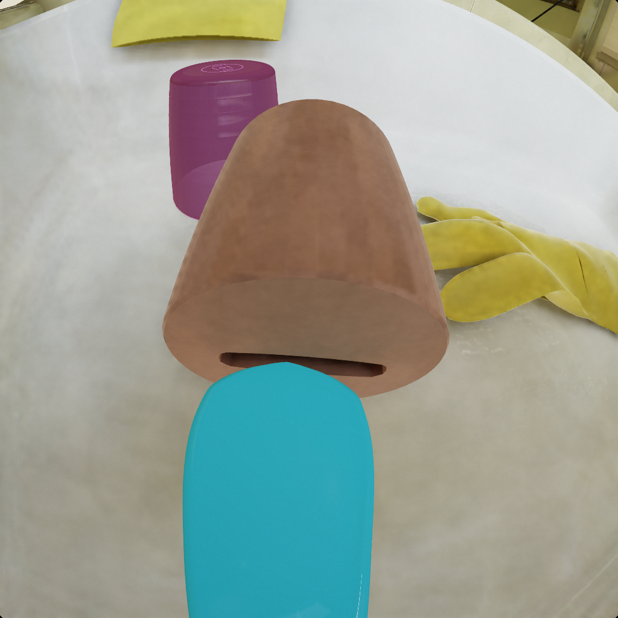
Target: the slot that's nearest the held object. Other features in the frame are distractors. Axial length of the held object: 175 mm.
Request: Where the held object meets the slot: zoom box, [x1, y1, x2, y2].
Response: [100, 260, 440, 600]
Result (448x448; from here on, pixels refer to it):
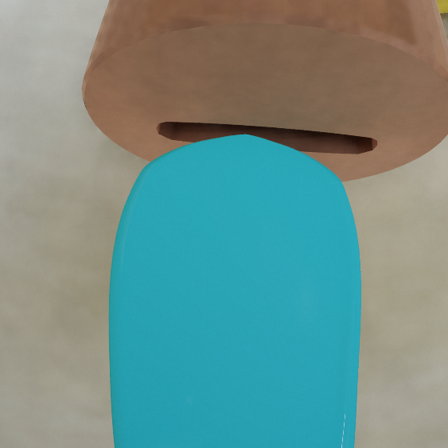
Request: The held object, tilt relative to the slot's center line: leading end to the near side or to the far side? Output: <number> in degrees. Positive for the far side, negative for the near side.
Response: 8.3
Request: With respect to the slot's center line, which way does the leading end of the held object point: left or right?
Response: Left
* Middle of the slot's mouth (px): [269, 138]
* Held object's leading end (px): [243, 143]
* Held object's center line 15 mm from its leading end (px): [239, 268]
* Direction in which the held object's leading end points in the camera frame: [-0.01, -0.76, 0.65]
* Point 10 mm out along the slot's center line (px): [266, 220]
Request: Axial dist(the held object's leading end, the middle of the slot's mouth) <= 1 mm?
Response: Yes
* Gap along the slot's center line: 0.9 mm
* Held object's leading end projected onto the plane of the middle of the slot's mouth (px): [243, 136]
